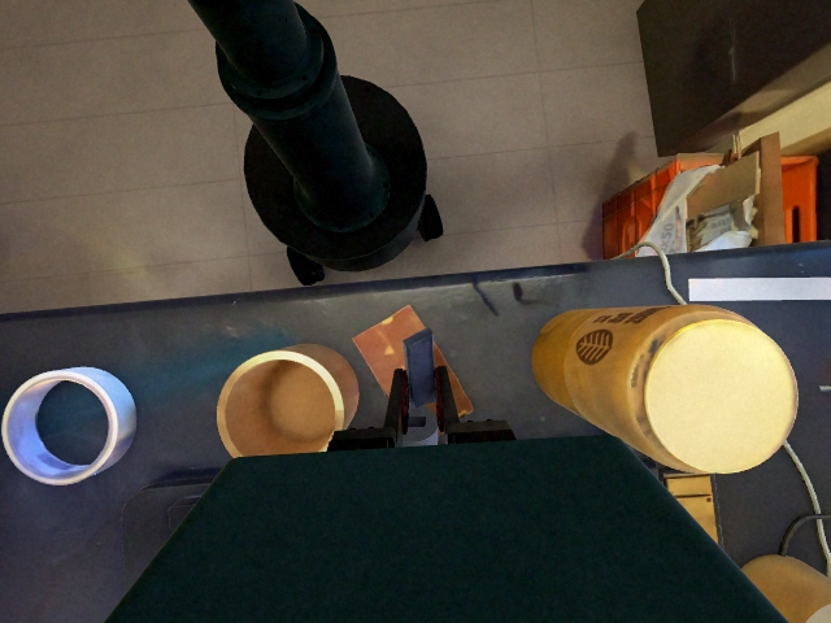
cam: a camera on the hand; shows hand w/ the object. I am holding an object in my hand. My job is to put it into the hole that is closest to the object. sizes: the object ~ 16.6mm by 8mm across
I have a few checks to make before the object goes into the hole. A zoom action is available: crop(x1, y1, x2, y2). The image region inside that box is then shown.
crop(320, 320, 460, 460)
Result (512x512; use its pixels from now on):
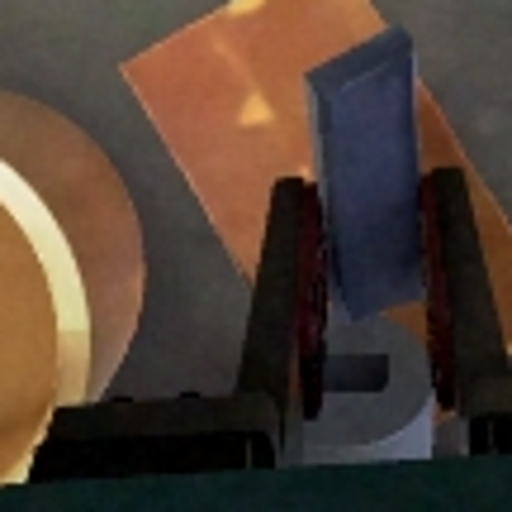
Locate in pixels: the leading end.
[380, 302]
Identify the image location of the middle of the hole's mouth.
[341, 372]
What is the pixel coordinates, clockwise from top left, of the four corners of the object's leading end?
[328, 301], [415, 275], [432, 303], [343, 331]
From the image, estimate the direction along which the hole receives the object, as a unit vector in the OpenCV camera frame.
[0.00, 0.90, 0.44]
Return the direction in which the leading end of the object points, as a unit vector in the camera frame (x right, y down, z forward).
[0.08, 0.89, 0.45]
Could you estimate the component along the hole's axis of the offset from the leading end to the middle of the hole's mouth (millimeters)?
21.4
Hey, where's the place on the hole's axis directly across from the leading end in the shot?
[341, 283]
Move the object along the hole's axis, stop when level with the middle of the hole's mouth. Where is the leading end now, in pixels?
[378, 392]
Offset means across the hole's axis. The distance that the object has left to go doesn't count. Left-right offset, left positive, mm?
-7.0 mm
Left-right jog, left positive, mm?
7.0 mm
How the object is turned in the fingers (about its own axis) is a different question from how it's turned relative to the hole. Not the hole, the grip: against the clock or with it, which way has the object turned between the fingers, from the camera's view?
against
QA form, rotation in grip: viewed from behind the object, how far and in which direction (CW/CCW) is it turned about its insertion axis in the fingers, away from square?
19° CCW
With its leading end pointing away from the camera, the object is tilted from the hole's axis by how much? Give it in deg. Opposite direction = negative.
0
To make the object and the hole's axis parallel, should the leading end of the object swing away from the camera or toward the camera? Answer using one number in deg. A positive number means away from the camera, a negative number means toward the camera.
0
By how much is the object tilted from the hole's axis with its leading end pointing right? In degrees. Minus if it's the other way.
5
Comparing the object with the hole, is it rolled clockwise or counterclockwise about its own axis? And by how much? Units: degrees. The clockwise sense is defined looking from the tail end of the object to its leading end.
19° counterclockwise
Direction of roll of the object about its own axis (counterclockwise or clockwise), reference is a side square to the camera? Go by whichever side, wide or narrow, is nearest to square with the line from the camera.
Counterclockwise
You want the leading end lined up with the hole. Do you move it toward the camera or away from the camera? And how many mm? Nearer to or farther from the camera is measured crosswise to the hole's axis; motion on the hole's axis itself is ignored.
4.7 mm away
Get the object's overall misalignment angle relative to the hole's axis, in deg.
5
